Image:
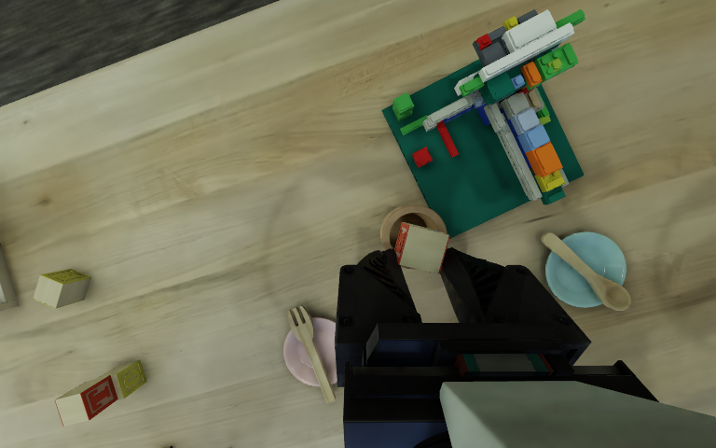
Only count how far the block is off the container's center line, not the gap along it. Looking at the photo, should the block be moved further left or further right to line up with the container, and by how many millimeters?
Further right, 2.8 mm

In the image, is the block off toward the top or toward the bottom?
Bottom

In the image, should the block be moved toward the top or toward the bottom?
Top

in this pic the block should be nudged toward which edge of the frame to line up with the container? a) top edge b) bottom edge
a

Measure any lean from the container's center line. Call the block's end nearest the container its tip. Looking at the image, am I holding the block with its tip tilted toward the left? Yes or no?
Yes
